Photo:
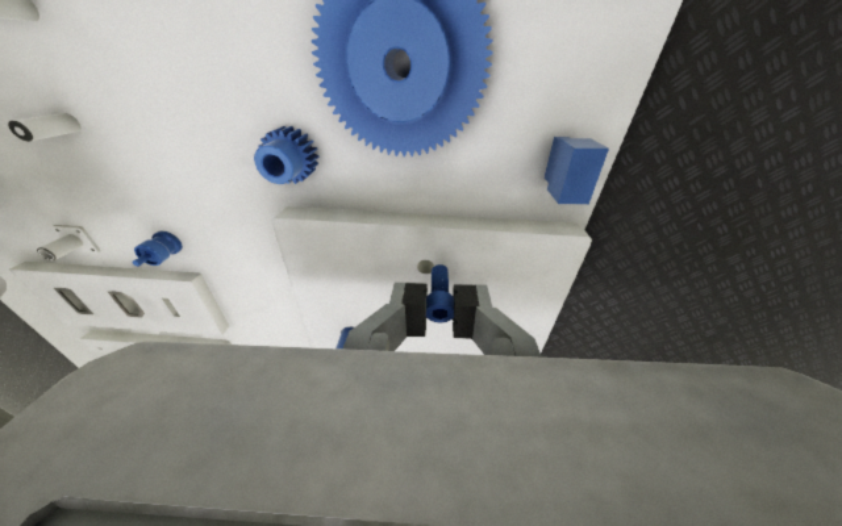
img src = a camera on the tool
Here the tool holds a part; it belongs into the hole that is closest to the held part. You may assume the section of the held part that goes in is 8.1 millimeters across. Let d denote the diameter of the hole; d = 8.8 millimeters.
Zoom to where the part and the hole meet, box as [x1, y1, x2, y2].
[380, 220, 520, 360]
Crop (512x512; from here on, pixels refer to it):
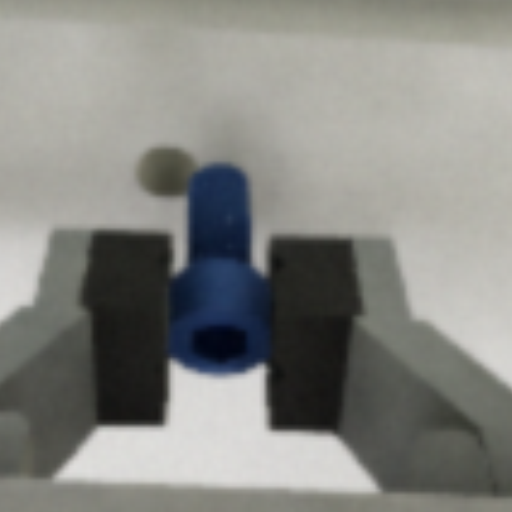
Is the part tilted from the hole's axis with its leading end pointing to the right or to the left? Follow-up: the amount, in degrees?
1 deg left
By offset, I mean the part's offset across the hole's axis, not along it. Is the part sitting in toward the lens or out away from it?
in
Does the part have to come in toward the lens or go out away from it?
out
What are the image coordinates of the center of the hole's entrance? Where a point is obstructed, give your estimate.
(167, 173)
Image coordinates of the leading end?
(218, 183)
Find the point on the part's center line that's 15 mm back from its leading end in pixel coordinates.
(218, 263)
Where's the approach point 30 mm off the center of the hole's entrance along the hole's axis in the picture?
(154, 325)
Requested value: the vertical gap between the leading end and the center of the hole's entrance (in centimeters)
0.5
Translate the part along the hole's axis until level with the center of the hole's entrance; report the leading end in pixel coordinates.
(218, 162)
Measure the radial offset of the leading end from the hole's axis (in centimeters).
0.7
